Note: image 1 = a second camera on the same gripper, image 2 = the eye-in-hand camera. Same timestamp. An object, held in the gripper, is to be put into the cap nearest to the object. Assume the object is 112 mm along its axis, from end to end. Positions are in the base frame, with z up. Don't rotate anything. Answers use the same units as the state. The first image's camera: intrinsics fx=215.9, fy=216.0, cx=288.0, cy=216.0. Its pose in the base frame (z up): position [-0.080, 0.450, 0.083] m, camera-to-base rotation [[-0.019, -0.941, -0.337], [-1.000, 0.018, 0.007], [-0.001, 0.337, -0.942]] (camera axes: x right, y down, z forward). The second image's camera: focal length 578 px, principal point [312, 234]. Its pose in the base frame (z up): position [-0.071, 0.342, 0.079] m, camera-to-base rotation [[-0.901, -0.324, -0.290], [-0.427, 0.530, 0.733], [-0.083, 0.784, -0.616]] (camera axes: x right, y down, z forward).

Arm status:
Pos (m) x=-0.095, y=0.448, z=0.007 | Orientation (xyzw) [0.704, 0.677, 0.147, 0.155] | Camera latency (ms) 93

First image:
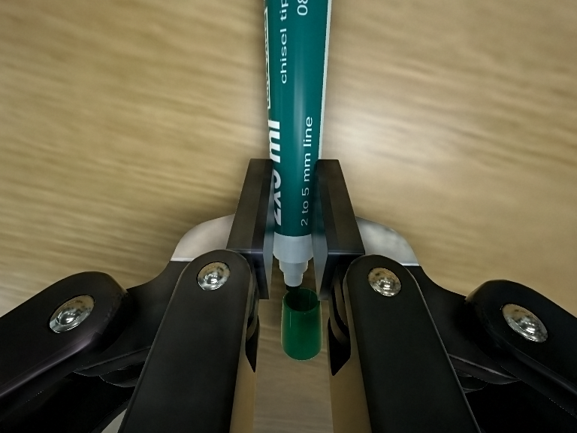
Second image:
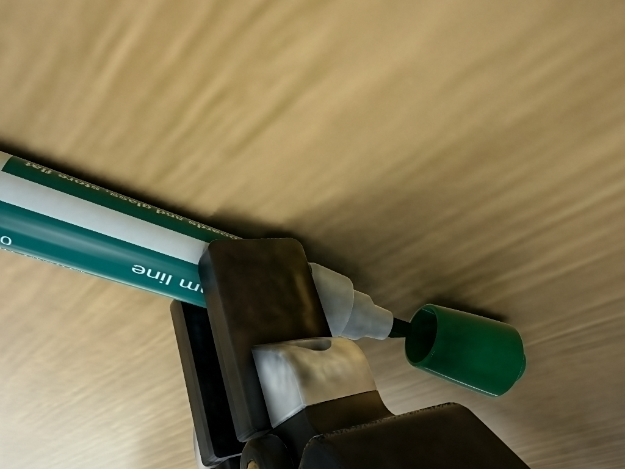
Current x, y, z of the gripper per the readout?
x=-0.095, y=0.448, z=0.007
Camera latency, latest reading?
93 ms
